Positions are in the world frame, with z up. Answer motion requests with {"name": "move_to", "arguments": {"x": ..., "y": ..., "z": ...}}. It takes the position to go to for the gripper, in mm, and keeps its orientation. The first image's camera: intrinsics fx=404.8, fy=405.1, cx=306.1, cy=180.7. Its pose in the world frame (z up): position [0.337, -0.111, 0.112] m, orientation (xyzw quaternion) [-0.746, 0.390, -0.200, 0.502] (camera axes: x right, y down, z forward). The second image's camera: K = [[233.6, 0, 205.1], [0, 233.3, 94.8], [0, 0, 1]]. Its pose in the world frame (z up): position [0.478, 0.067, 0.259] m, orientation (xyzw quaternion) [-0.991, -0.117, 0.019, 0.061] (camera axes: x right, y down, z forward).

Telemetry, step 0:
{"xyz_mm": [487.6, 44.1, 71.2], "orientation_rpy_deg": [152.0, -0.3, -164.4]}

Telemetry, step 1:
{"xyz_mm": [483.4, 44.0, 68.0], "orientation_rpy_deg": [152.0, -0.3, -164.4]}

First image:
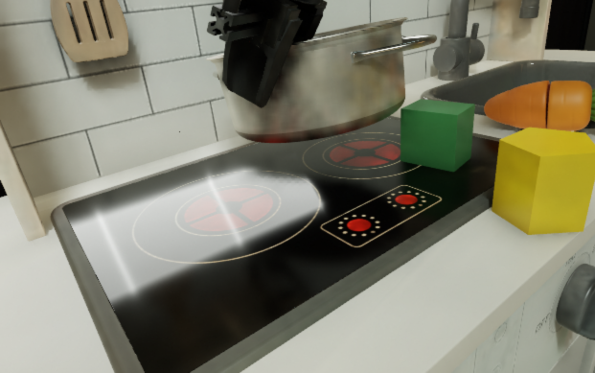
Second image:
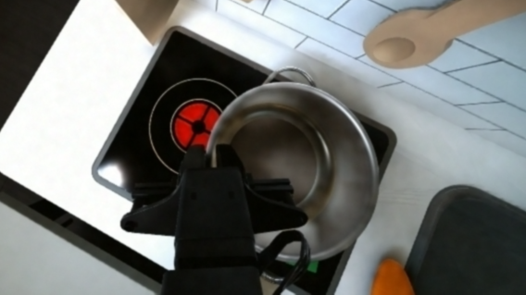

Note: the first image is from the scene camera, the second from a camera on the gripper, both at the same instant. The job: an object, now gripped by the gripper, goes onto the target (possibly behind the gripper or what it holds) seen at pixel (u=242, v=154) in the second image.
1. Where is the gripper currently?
[483.4, 44.0, 68.0]

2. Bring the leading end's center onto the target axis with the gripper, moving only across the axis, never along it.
{"name": "move_to", "arguments": {"x": 461.5, "y": 41.5, "z": 68.0}}
